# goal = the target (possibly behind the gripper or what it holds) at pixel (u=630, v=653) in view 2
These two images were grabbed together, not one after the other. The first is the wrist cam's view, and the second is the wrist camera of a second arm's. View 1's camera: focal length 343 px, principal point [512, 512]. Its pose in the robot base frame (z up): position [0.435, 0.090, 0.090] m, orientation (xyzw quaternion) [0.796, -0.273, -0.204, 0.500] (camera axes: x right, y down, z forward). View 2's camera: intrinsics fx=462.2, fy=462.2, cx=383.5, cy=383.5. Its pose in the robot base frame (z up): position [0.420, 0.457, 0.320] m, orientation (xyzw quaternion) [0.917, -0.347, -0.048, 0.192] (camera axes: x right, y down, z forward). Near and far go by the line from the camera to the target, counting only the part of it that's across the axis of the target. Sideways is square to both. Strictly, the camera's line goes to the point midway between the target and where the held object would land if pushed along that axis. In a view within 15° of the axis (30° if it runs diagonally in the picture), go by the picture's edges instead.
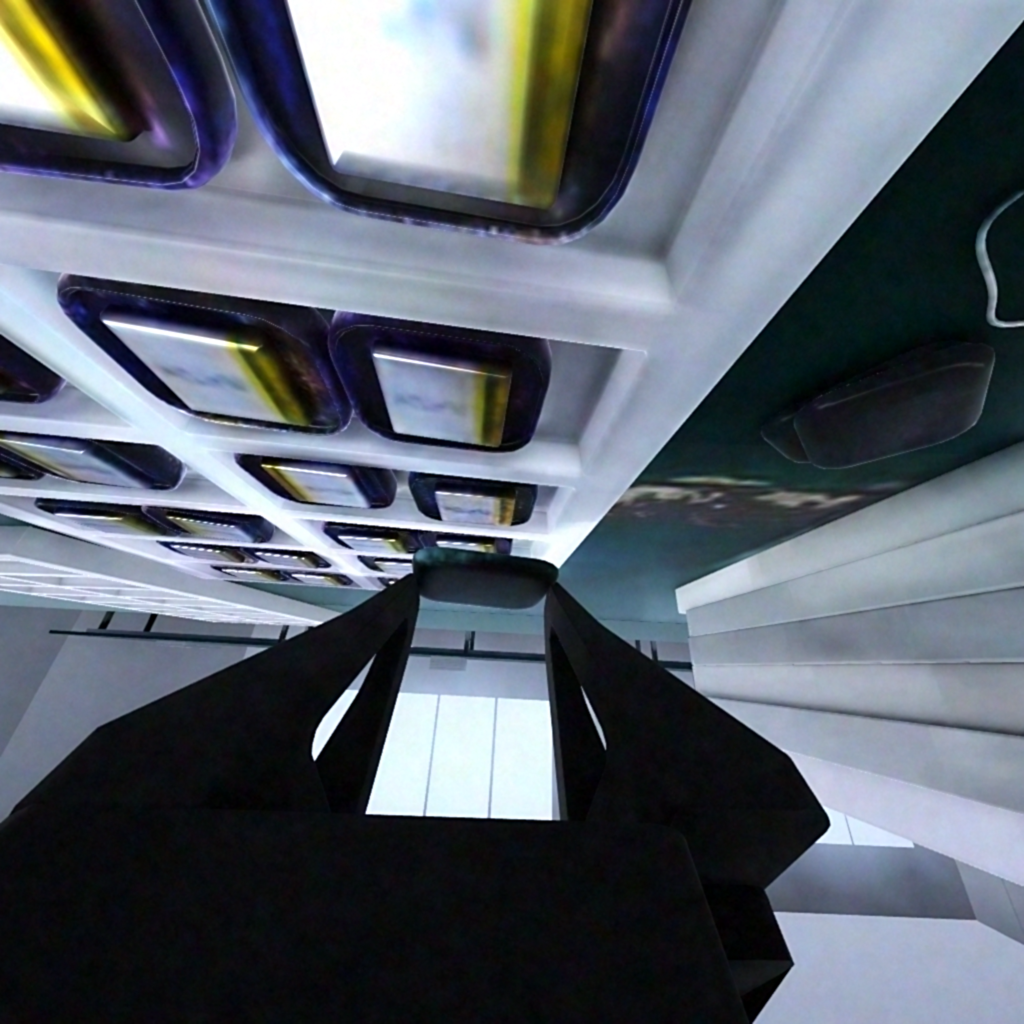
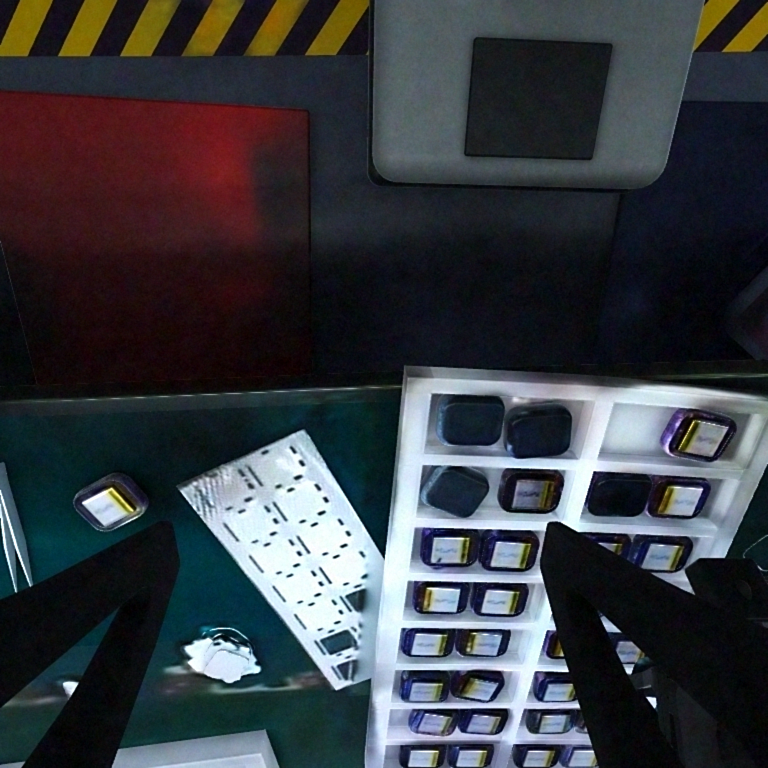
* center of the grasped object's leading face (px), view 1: [483, 579]
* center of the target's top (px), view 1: [475, 512]
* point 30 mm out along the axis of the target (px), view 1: [467, 590]
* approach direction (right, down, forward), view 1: [0.05, -0.91, 0.42]
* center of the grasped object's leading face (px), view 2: [656, 677]
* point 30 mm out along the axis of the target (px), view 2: [649, 685]
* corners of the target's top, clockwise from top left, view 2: [618, 642], [649, 642], [642, 663], [611, 663]
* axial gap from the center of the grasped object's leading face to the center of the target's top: 27.4 mm
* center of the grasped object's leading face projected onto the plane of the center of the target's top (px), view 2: [638, 647]
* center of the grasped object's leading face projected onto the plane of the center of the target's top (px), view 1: [489, 505]
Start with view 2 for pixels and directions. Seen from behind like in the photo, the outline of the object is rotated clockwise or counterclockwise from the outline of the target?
clockwise
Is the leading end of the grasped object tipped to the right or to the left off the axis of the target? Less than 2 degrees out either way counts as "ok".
left
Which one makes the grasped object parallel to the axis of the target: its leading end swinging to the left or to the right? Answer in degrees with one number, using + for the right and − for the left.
6
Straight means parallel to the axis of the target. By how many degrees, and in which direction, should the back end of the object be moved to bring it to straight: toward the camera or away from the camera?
8°, away from the camera
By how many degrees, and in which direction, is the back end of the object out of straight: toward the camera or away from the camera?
8°, toward the camera
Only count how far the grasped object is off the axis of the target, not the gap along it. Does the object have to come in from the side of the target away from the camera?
No
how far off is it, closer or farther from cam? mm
closer, 2.6 mm
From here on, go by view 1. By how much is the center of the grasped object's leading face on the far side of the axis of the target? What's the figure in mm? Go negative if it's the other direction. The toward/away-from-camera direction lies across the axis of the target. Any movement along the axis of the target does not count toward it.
-7.2
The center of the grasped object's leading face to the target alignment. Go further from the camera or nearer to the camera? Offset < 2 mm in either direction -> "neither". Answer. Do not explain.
further
